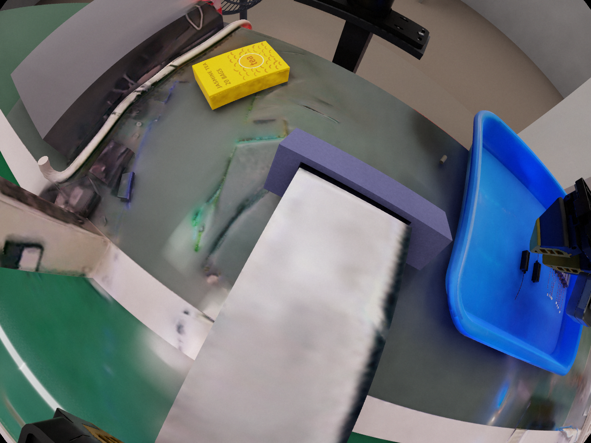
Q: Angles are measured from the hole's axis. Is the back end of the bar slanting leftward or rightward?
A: It slants leftward.

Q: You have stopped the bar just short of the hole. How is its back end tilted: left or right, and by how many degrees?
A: Left, 5°

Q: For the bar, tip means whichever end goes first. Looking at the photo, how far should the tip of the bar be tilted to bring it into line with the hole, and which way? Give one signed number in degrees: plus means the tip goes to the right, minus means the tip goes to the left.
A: -5°

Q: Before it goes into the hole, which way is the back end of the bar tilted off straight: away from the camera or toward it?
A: The back end is tilted 18° away from the camera.
